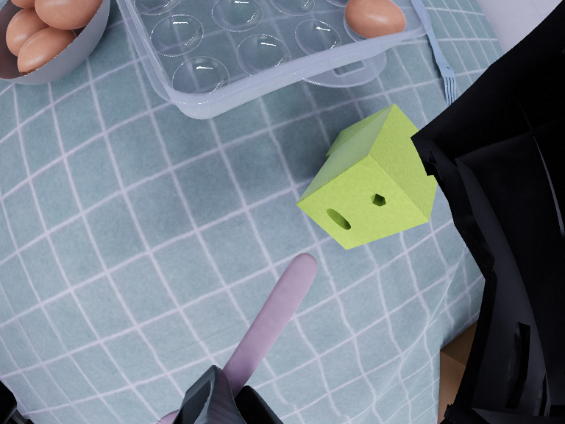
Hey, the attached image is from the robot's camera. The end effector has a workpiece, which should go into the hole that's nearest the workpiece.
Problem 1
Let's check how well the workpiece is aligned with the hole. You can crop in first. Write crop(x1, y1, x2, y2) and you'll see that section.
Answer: crop(150, 140, 370, 360)
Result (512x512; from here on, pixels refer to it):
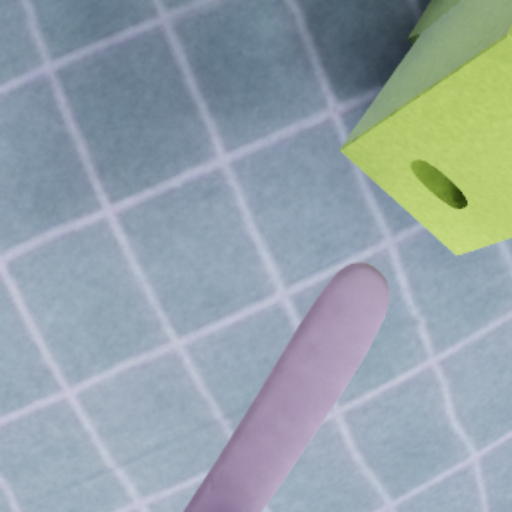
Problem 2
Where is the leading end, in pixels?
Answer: [375, 269]
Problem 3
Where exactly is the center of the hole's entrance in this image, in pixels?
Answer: [439, 184]
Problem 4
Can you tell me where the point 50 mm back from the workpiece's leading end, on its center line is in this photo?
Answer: [256, 454]
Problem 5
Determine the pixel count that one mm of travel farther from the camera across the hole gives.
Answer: 2.3
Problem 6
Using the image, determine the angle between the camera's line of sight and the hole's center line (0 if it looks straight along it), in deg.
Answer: 54°
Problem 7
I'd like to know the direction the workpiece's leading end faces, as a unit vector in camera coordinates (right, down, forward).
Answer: [0.52, -0.69, 0.50]
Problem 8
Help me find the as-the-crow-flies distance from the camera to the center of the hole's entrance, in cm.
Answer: 16.2 cm
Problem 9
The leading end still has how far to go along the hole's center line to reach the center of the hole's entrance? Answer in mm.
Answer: 29.4 mm
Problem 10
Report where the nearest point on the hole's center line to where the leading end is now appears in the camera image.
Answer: [387, 275]
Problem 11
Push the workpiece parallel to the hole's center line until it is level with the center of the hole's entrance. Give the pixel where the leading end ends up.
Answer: [428, 179]
